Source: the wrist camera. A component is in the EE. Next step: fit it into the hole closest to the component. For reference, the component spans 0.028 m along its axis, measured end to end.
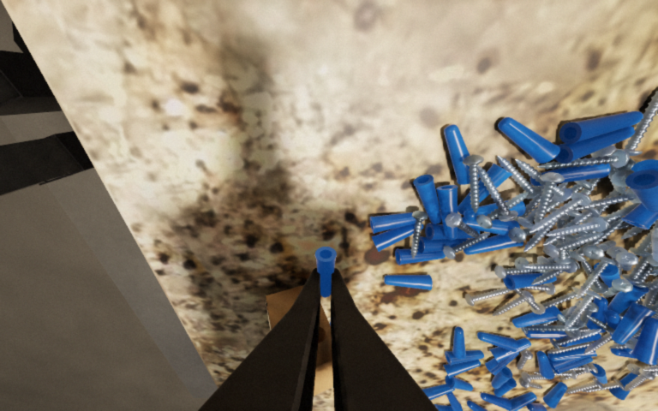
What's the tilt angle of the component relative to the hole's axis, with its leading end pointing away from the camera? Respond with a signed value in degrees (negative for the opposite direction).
5

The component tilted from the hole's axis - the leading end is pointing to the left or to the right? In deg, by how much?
1 deg right

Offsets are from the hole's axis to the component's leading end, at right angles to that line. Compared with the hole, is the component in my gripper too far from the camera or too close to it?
It's too far from the camera.

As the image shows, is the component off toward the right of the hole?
Yes

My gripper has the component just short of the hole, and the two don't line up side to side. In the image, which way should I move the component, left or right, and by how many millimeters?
Left, 3.6 mm
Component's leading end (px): [325, 294]
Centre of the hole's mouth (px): [317, 334]
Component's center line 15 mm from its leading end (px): [325, 274]
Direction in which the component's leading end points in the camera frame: [-0.01, 0.84, 0.54]
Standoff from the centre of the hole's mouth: 22.3 mm
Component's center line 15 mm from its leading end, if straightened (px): [326, 271]
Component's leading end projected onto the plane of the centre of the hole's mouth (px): [324, 322]
